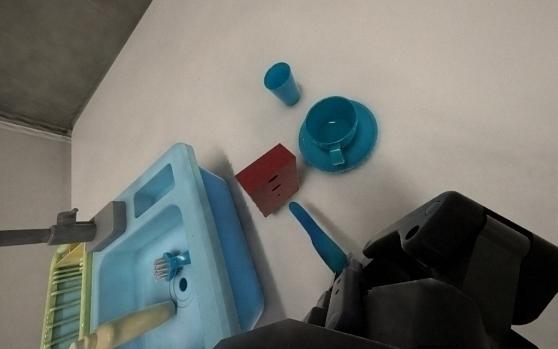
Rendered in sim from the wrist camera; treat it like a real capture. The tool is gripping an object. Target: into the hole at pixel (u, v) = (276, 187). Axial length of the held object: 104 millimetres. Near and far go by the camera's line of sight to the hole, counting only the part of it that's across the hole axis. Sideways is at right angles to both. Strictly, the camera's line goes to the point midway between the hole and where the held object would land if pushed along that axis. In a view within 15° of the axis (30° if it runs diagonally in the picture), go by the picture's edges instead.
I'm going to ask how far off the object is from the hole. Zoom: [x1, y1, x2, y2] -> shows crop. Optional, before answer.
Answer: [230, 150, 330, 250]
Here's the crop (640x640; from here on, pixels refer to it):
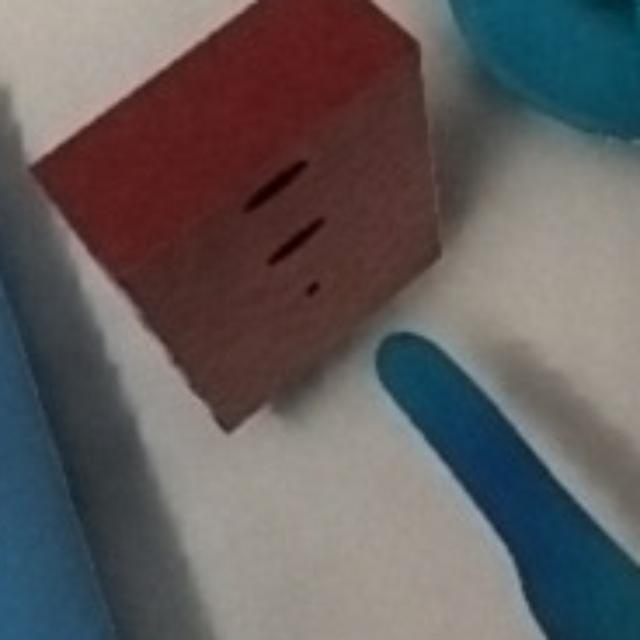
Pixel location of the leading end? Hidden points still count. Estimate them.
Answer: (388, 339)
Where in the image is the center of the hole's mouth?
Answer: (296, 241)
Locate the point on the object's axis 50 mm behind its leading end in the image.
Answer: (567, 554)
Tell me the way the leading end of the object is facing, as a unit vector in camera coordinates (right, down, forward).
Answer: [-0.45, -0.47, 0.76]
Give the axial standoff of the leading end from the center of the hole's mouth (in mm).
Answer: 21.1 mm
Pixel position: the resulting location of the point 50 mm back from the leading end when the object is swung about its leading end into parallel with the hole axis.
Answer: (603, 571)
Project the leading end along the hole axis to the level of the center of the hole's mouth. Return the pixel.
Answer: (312, 258)
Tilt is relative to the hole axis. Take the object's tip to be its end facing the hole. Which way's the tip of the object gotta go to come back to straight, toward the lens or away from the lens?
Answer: Toward
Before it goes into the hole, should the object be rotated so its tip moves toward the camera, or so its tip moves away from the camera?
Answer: It should be rotated so its tip moves toward the camera.
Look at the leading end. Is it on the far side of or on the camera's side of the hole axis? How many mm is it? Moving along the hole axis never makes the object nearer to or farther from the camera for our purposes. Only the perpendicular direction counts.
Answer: far side, 9.6 mm
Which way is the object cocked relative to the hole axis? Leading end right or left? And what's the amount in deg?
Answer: right, 2 degrees
